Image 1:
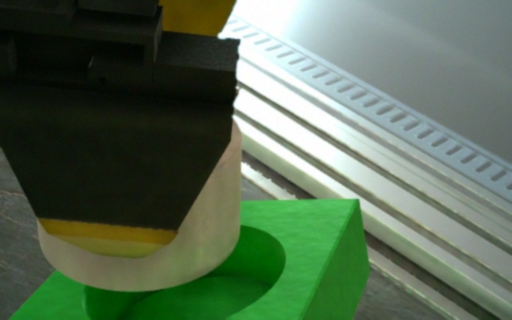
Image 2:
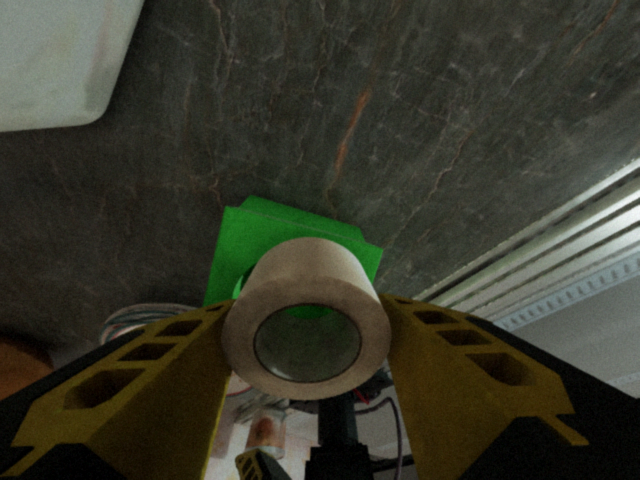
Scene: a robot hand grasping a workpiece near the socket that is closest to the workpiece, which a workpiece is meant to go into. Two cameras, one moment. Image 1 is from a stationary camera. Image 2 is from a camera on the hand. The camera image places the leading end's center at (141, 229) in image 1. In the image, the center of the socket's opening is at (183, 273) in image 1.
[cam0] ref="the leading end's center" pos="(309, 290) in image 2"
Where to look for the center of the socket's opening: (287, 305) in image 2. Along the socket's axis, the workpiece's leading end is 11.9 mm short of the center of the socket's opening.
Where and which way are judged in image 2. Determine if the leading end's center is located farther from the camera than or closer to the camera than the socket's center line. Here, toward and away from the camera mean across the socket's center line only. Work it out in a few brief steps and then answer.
Image 2: leading end at (309, 290), socket at (287, 305)
Image 1: leading end at (141, 229), socket at (183, 273)
Let g be the gap along the axis, d the offset away from image 2's camera, and s the offset to the right in image 2
s ≈ 13.8 mm
In image 2 it looks -7.0 mm out along the axis: 0.46 g + 0.88 d - 0.1 s = -7.0
In image 1 it looks 17.9 mm out along the axis: 0.88 g - 0.07 d + 0.47 s = 17.9
Solving: g = 12.0 mm, d = -12.6 mm
Answer: Closer

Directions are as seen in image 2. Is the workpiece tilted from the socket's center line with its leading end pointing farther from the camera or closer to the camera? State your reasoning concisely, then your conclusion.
If it were straight, the workpiece would be seen about 25° from end-on
It's seen about 36° from end-on
Its rear end leans 36 - 25 = 11° farther from the camera, so its leading end points closer to the camera
Answer: Closer

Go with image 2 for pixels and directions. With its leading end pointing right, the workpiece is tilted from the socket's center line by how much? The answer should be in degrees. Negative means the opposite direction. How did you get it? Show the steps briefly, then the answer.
Leading end at (309, 290)
30 mm back along its center line: (308, 333)
If it were straight, that would be at (317, 320)
The difference has a component of 10.2 px left
At about 2.38 px/mm, that's 10.2 / 2.38 = 4.3 mm
Its rear end leans asin(4.3 / 30) = 8° that way, so its leading end points right
Answer: 8

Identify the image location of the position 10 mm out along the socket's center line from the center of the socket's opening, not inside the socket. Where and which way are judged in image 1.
(177, 246)

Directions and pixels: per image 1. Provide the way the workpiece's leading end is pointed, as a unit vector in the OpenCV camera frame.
[-0.03, 0.86, 0.51]

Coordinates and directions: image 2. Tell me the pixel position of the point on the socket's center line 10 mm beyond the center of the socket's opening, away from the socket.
(287, 313)

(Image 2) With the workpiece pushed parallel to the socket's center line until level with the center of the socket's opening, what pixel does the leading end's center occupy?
(307, 283)

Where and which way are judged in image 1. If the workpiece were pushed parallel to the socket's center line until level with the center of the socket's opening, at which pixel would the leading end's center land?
(149, 260)
